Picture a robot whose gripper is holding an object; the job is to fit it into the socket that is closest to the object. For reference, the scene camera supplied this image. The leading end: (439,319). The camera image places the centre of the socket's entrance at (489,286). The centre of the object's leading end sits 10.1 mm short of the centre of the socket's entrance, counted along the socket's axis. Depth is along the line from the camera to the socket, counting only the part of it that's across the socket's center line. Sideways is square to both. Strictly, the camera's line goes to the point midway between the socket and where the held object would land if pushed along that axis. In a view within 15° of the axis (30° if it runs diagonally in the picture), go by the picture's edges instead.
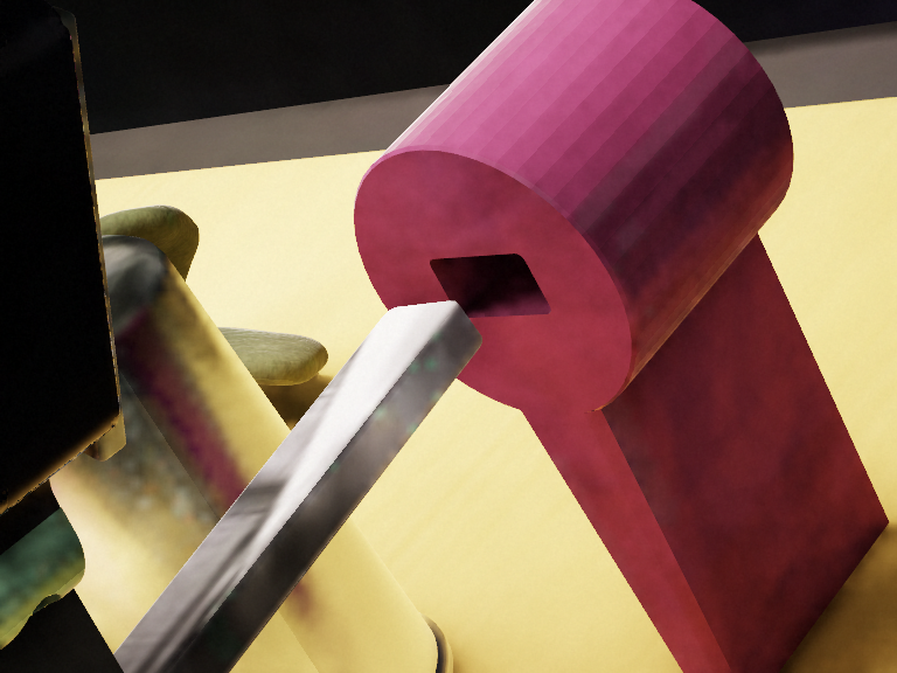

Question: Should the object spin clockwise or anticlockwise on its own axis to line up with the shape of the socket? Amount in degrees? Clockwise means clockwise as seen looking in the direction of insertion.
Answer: 5° clockwise

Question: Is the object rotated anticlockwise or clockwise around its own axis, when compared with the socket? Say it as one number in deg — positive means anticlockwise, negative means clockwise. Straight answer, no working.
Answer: 5

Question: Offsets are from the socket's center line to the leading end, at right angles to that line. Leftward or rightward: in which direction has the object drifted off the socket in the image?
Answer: Leftward

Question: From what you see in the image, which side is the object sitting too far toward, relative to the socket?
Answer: The left

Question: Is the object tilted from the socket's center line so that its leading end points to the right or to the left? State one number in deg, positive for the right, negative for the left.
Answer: -4

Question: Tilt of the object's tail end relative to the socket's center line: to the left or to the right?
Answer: Right

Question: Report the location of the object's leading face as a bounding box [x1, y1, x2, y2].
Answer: [388, 292, 490, 346]

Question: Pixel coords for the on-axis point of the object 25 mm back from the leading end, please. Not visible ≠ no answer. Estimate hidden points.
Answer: (346,437)

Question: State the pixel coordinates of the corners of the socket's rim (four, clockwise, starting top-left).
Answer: (426,259), (520,253), (554,313), (459,318)

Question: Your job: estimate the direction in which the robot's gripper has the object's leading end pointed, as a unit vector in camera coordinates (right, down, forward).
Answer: [0.51, -0.65, 0.56]

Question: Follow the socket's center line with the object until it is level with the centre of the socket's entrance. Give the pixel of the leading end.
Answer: (478,277)
